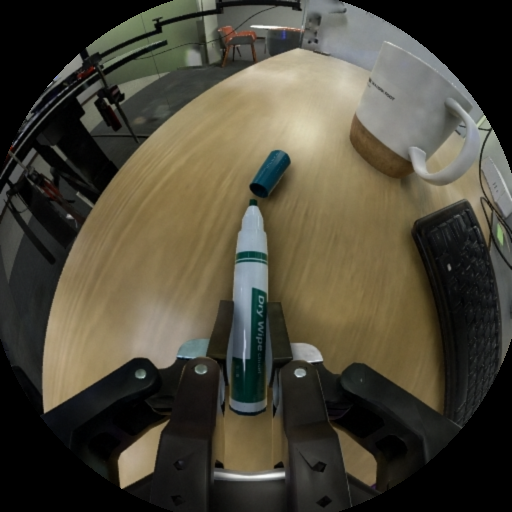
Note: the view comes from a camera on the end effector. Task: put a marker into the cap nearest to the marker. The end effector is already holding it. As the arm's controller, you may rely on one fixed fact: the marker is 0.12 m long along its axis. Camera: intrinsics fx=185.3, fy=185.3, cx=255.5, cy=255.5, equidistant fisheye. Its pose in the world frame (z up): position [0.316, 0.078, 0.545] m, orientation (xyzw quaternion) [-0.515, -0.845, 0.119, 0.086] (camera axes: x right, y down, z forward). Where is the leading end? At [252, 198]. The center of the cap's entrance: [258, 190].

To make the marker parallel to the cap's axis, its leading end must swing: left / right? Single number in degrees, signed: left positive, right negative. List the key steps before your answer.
Leading end at [252, 198]
50 mm back along its center line: [249, 279]
If it were straight, that would be at [209, 269]
The difference has a component of 39.3 px right
At about 1.89 px/mm, that's 39.3 / 1.89 = 20.8 mm
Its back end leans asin(20.8 / 50) = 25° that way, so its leading end points left
Answer: -25

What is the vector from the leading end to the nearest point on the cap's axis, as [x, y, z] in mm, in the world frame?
[0.0, 0.2, -0.6]

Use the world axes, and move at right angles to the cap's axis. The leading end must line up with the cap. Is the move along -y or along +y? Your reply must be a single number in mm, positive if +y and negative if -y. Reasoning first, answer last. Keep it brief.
Move right ≈ 0.4 mm, along [0.00, 0.95, -0.30]
Move farther from the camera ≈ 0.5 mm, along [0.01, -0.30, -0.95]
y: 0.4 × 0.95 + 0.5 × -0.3 = 0.2 mm
Answer: +0.2

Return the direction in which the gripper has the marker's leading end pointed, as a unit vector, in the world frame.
[-0.90, -0.44, -0.01]

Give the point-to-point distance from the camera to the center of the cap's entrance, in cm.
12.1 cm

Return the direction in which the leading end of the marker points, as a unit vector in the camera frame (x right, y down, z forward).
[0.02, -0.95, 0.30]

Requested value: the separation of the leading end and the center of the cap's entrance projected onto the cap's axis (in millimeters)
7.9

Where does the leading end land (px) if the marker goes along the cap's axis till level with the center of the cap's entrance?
[258, 190]
